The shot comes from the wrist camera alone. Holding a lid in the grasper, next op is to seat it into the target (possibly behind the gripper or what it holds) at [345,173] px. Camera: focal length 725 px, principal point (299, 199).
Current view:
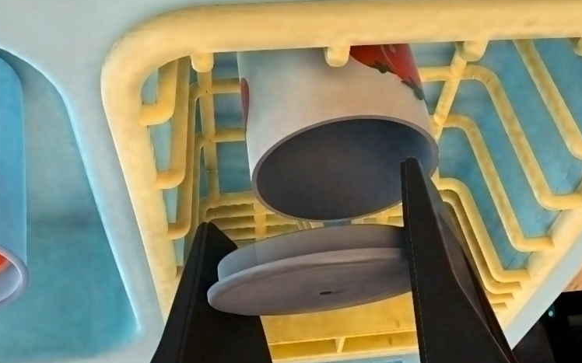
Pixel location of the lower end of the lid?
(320, 256)
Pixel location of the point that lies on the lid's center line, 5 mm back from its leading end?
(323, 280)
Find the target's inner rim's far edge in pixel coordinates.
(351, 217)
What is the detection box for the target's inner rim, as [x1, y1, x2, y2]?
[256, 116, 433, 219]
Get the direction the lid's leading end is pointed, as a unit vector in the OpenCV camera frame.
[-0.13, -0.94, 0.33]
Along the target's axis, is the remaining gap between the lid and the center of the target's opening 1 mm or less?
no
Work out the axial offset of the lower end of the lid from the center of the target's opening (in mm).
26.8 mm
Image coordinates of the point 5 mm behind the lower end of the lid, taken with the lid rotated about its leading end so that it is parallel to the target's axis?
(324, 278)
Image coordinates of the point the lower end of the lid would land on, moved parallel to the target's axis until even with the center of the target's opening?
(302, 149)
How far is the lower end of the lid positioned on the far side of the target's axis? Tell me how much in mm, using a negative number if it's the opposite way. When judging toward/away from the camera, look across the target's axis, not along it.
-12.7
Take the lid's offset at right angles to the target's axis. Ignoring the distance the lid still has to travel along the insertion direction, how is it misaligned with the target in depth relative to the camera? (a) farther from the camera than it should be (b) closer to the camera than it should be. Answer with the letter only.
b
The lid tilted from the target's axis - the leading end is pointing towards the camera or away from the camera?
towards
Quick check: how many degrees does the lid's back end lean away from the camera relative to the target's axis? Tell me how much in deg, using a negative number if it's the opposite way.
13
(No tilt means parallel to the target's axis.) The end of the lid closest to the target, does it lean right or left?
It leans right.
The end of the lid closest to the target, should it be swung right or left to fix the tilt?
It should be swung left.
